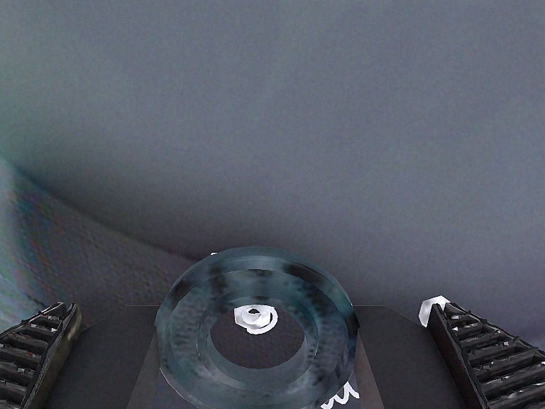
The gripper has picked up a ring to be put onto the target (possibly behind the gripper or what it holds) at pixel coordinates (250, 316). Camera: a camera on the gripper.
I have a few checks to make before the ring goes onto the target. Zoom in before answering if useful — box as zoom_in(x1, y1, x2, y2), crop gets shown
zoom_in(170, 79, 500, 409)
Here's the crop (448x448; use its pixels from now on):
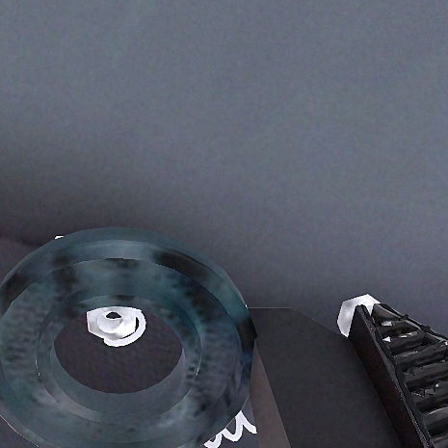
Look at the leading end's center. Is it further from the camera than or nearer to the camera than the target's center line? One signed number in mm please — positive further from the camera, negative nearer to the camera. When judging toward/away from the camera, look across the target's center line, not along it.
-2.1
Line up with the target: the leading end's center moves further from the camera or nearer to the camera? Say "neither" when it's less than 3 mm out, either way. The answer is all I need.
neither
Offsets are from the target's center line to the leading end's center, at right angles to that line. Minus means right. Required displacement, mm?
2.3 mm
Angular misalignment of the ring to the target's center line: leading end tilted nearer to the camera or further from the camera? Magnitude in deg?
1° further
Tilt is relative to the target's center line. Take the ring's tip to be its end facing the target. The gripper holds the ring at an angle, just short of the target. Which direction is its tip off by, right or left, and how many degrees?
Left, 4 degrees
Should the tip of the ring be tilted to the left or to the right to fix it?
The tip should be tilted to the right.
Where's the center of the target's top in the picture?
[109, 322]
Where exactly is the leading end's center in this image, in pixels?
[118, 343]
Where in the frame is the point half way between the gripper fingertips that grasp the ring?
[118, 310]
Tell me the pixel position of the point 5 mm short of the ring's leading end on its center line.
[117, 362]
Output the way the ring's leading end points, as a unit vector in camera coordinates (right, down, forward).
[0.00, -0.39, 0.92]
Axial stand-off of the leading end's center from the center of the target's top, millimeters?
8.1 mm
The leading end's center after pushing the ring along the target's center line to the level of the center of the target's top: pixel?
[122, 315]
